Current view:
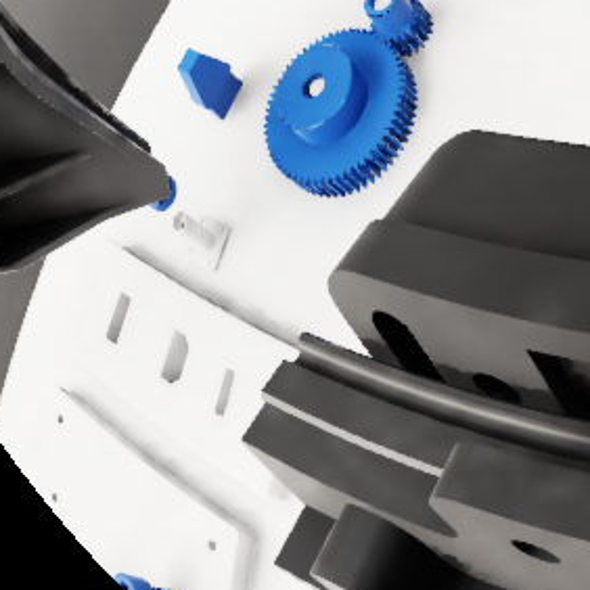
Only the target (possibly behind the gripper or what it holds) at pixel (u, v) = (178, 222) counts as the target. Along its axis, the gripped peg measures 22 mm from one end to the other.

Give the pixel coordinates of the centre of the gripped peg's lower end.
(164, 194)
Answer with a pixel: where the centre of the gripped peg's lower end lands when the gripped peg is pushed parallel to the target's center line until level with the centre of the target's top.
(173, 201)
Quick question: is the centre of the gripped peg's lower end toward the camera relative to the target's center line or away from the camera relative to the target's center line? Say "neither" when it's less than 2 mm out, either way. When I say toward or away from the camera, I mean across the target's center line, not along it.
away
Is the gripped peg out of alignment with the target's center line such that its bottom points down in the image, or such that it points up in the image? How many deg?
4° down
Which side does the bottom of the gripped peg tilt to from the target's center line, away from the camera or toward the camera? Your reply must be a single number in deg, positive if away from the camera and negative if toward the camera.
+1
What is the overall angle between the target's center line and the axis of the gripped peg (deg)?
4
